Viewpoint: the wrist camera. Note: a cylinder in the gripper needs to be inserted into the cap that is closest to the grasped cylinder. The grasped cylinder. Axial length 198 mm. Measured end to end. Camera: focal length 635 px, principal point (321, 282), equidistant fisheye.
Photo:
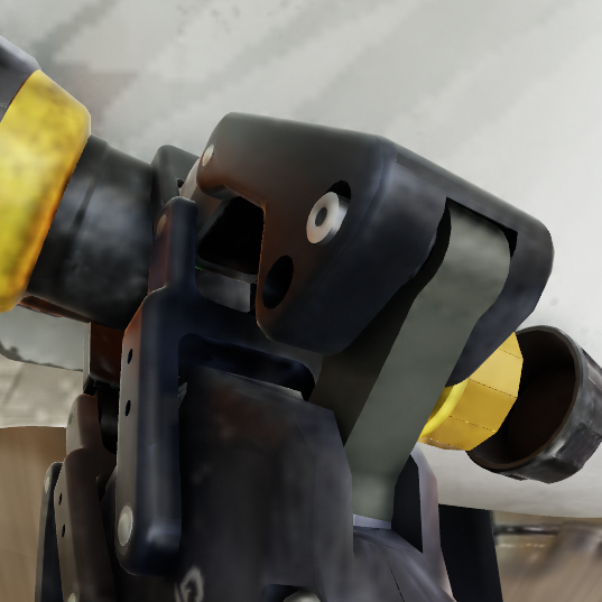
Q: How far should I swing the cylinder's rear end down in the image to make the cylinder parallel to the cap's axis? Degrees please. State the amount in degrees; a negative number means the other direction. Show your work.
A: Leading end at (469, 383)
50 mm back along its center line: (343, 333)
If it were straight, that would be at (352, 313)
The difference has a component of 21.6 px down in the image
At about 3.51 px/mm, that's 21.6 / 3.51 = 6.2 mm
Its rear end leans asin(6.2 / 50) = 7° that way, so its leading end points up in the image
=> -7
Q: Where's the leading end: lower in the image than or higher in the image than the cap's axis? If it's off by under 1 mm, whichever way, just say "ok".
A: Lower
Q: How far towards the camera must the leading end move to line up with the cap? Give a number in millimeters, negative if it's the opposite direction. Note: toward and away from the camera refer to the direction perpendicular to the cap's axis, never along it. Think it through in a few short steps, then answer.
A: Leading end at (469, 383), cap at (516, 395)
Gap along the axis ≈ 13.6 mm
Pushed straight in, it lands at (496, 398)
Its miss has a component of 15.3 px farther from the camera
Scale that way ≈ 2.01 px/mm
Offset = 15.3 / 2.01 = 7.6 mm
=> 7.6
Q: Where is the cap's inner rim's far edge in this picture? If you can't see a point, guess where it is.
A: (476, 372)
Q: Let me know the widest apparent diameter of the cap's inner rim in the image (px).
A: 143 px
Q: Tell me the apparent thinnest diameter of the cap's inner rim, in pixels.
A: 98 px
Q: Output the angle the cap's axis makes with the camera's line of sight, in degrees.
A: 46°
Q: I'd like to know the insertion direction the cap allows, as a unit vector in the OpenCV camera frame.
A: [0.79, 0.48, 0.40]
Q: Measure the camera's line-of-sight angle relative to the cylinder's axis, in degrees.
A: 50°
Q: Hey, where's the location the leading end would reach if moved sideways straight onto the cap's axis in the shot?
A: (489, 379)
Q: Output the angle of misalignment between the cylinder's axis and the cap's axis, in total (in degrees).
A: 7°
